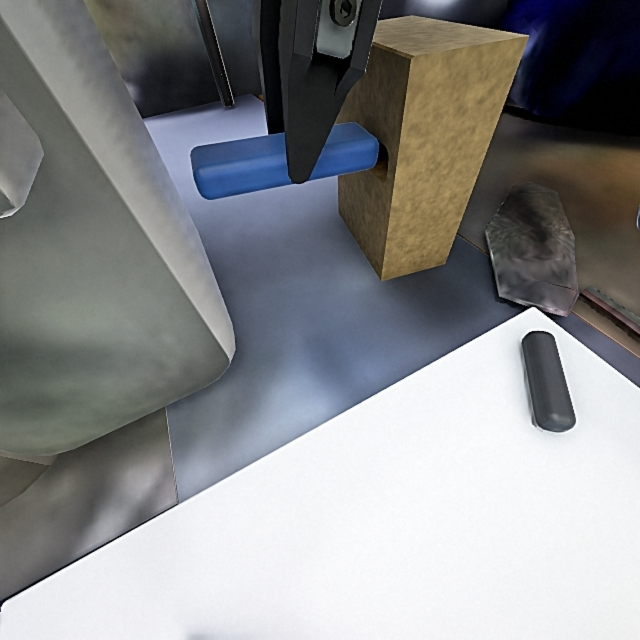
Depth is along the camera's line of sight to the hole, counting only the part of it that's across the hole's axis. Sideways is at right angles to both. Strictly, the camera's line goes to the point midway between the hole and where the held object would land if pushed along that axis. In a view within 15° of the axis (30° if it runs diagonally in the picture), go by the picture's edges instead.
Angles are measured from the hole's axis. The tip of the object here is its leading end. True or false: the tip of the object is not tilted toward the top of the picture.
True
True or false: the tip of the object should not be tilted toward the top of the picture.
False
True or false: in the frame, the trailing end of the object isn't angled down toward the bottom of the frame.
True
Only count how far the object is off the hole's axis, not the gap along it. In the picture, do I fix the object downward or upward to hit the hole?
Fix it downward in the picture.
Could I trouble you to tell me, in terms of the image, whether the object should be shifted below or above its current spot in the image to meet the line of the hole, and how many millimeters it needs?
Below, 5 mm
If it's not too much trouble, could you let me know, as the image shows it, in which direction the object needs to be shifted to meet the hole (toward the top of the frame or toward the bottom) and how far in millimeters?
Toward the bottom of the frame, 5 mm
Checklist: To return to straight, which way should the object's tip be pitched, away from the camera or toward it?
The tip should be pitched 5.1° toward the camera.
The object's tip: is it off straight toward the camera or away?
Away, by 5.1°.
